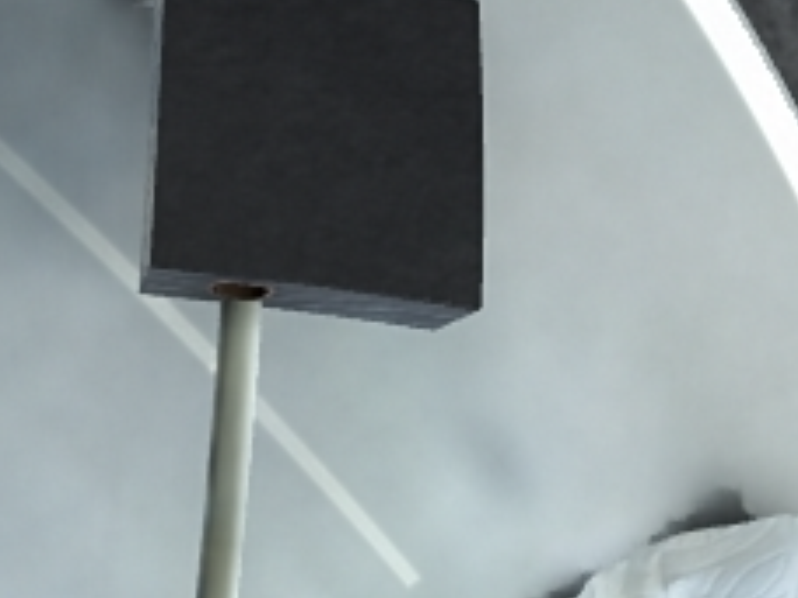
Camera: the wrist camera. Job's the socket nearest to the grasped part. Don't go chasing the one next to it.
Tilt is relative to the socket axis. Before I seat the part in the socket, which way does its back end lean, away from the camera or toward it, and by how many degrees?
Away from the camera, by 14 degrees.
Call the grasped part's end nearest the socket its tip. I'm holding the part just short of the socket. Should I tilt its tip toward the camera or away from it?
Away from the camera.
